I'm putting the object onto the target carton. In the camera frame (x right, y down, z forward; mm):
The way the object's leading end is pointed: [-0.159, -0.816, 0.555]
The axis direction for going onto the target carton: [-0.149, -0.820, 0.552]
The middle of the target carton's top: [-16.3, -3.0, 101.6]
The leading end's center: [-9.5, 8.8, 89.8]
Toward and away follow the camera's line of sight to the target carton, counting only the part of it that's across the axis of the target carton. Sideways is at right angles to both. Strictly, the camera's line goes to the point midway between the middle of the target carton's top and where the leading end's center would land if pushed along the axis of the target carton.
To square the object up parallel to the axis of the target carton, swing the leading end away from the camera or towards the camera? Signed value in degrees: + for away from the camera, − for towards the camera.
0
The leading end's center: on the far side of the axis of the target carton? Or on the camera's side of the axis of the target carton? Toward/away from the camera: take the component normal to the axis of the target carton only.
Camera's side
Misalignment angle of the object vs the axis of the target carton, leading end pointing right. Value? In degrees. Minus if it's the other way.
-1
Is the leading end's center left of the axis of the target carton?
No
